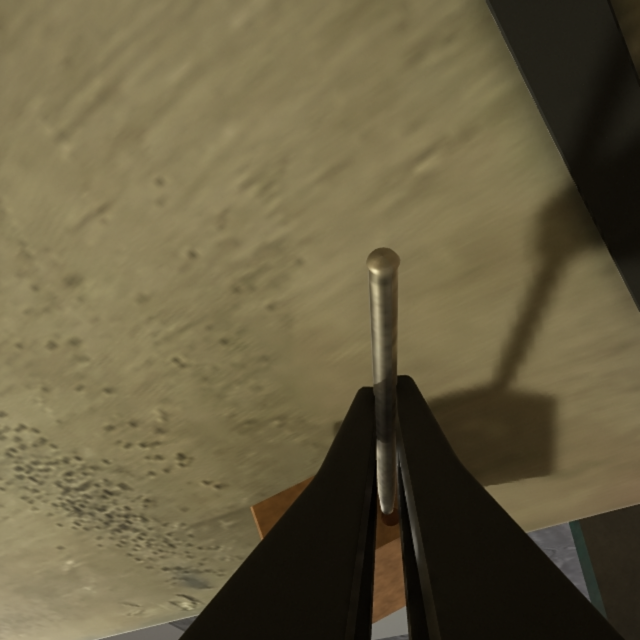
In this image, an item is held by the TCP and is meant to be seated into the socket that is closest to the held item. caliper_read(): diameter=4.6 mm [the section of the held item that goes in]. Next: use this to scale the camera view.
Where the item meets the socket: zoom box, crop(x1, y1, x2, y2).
crop(320, 420, 450, 550)
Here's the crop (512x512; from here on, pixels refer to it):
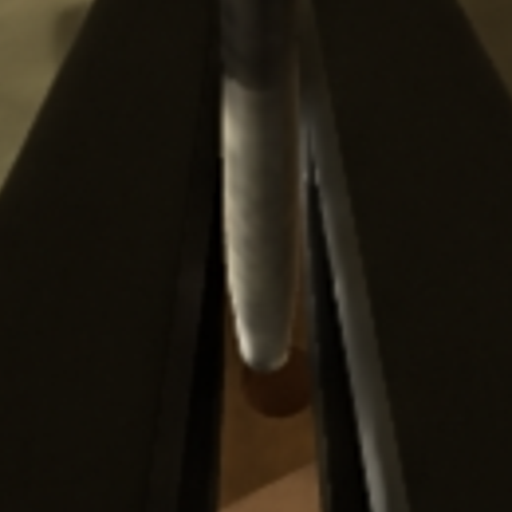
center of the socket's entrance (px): (279, 380)
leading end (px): (265, 349)
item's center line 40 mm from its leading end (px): (259, 67)
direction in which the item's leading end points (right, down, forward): [0.10, 0.65, 0.75]
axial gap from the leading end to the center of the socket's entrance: 4.0 mm
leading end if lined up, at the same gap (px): (270, 350)
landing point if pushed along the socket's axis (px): (274, 379)

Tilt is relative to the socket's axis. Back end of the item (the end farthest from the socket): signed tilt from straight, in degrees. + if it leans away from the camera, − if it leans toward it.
-11.0°

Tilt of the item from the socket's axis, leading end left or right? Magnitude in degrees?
left, 6.2°

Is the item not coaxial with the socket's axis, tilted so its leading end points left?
yes
